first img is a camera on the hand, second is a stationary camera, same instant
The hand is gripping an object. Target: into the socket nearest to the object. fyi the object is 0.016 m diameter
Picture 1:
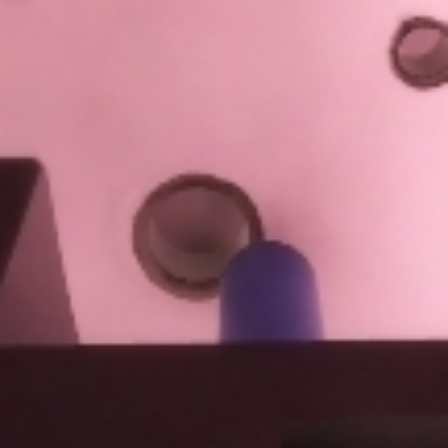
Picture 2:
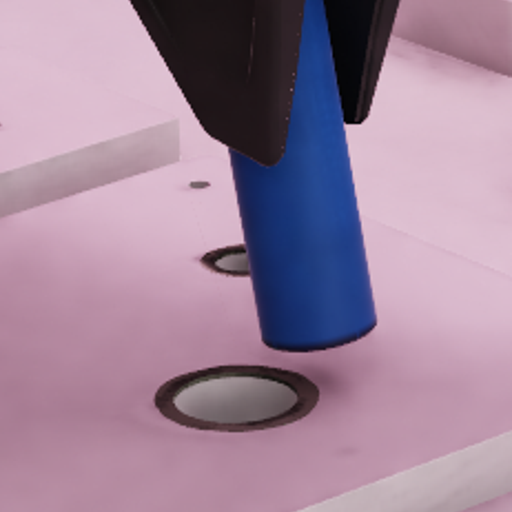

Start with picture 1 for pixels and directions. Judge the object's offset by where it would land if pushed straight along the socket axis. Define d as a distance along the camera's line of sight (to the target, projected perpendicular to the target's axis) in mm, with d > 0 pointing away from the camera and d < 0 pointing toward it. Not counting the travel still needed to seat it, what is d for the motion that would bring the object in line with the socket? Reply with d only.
-5.4
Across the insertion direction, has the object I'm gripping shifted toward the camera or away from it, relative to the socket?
It has shifted away from the camera.
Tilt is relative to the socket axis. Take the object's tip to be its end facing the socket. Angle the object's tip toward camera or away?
toward
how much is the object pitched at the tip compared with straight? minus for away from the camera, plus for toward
-9°
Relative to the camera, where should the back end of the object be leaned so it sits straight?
Away from the camera
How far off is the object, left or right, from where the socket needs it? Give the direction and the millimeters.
11.7 mm right
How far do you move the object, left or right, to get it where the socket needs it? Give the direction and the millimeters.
11.7 mm left
